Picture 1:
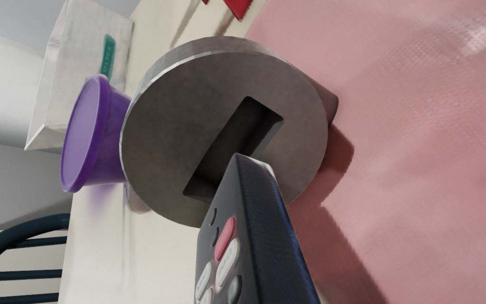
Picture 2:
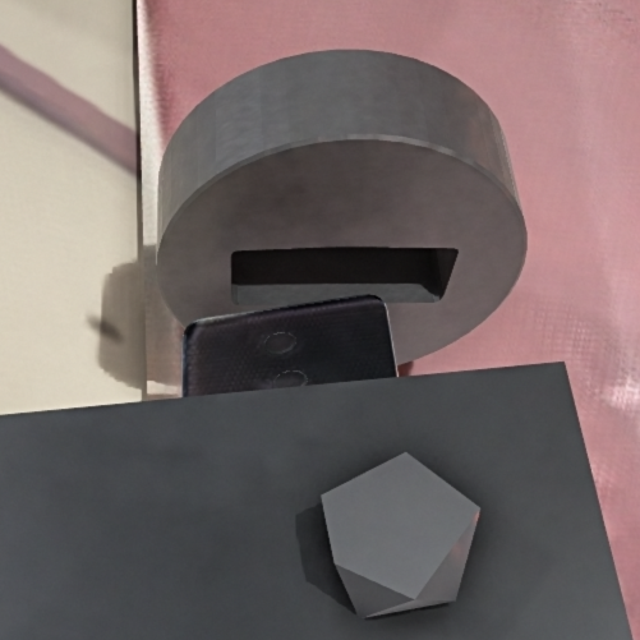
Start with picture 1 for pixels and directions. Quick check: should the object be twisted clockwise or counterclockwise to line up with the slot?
clockwise

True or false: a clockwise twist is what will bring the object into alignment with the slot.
True

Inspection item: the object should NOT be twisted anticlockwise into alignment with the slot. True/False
True

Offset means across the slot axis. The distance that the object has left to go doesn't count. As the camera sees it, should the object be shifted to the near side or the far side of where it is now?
the near side

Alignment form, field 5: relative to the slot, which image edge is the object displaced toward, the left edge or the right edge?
Left edge

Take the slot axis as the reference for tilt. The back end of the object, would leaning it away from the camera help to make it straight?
Yes

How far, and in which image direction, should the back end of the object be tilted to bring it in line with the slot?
5° to the right

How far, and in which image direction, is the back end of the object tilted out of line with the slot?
5° to the left

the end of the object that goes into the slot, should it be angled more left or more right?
left
